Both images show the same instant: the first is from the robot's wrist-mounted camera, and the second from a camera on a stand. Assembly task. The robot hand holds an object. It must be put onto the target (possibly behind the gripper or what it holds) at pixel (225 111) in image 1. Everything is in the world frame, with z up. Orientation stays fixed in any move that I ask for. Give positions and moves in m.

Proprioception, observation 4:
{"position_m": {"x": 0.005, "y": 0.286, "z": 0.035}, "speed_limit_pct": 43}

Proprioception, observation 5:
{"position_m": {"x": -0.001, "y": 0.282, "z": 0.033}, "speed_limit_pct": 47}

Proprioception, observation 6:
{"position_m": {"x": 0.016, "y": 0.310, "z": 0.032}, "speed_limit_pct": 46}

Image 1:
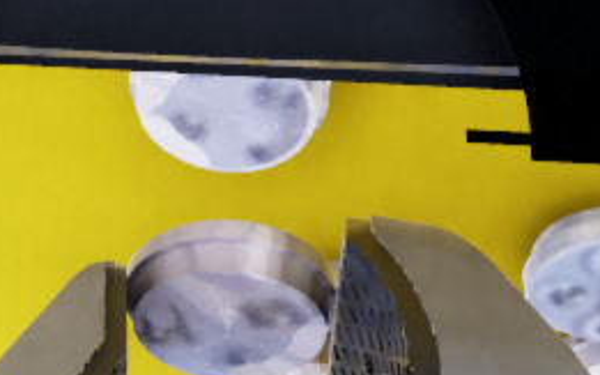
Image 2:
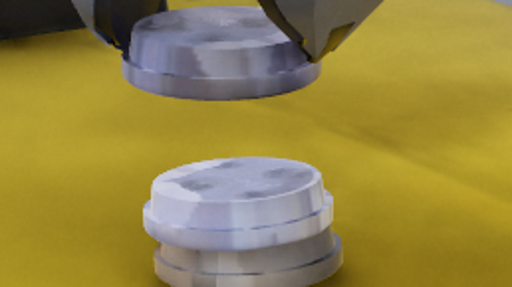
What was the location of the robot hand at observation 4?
{"x": 0.005, "y": 0.286, "z": 0.035}

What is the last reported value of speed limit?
46%

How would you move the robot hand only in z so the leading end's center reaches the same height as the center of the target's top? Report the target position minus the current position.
{"x": 0.000, "y": 0.000, "z": -0.018}
